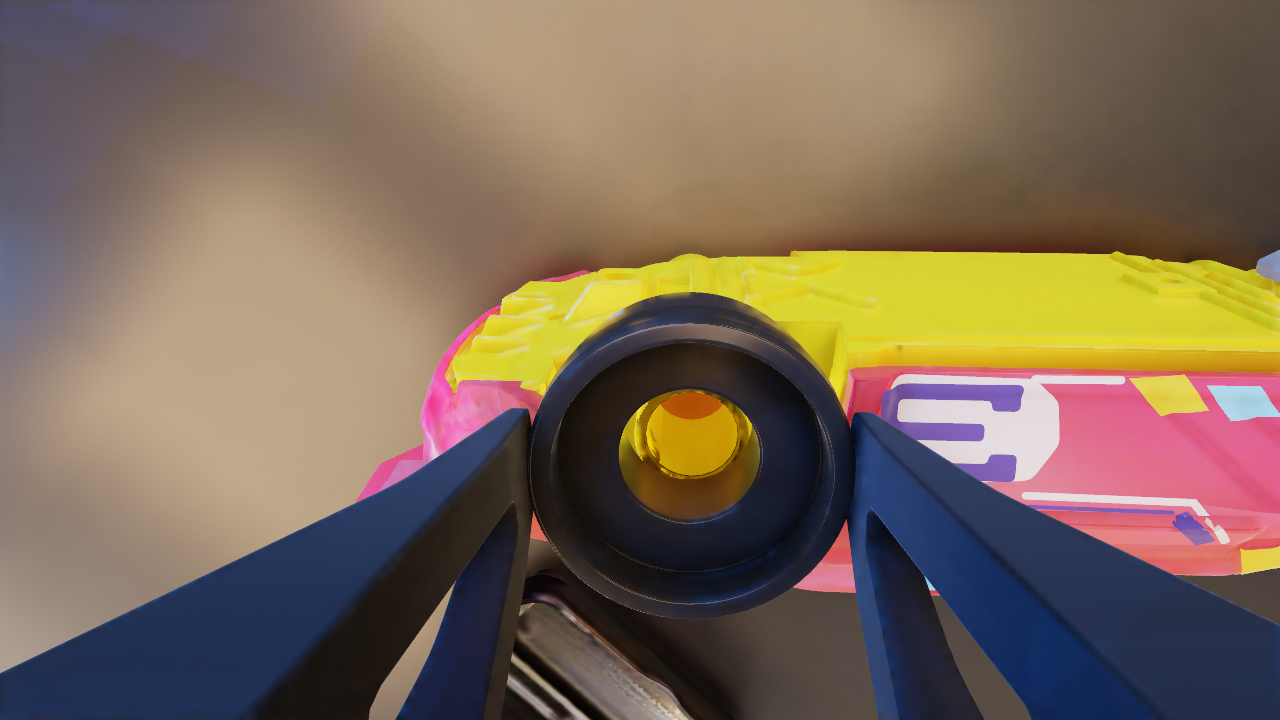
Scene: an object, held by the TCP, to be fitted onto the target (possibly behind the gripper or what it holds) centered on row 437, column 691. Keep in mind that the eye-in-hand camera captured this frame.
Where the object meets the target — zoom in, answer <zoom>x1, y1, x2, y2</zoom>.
<zoom>550, 160, 920, 530</zoom>
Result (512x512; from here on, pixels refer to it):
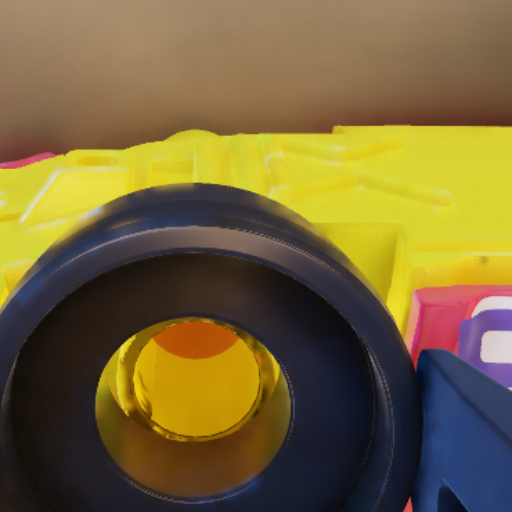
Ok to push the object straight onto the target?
Not yet. Swing the object's back end 2 deg farther from the camera, pivoting on its leading end. Move the object 0.6 mm right and 4.7 mm farther from the camera. Then push it straight on.
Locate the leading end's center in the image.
x=191, y=360
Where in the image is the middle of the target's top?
x=196, y=383
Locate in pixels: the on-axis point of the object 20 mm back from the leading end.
x=192, y=429
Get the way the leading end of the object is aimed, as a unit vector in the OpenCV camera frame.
[0.05, -0.29, 0.95]
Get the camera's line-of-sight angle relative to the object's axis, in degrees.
21 deg
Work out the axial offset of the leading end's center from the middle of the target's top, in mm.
3.5 mm
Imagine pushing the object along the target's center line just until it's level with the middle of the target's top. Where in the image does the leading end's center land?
x=191, y=348
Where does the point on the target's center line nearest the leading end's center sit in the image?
x=196, y=395
